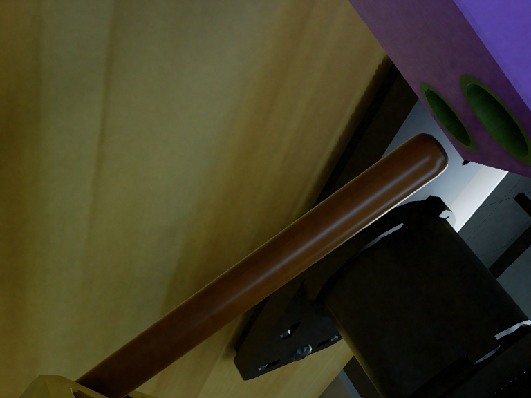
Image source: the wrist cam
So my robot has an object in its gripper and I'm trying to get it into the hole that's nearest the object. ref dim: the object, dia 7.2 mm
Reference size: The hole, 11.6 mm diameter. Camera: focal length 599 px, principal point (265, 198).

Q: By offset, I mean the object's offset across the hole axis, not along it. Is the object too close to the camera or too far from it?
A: Too close
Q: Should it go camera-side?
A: No.
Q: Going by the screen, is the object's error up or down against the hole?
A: The error is down on the screen.
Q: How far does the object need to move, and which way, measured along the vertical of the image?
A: 2.9 mm toward the top
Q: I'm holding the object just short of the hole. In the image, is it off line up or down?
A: down
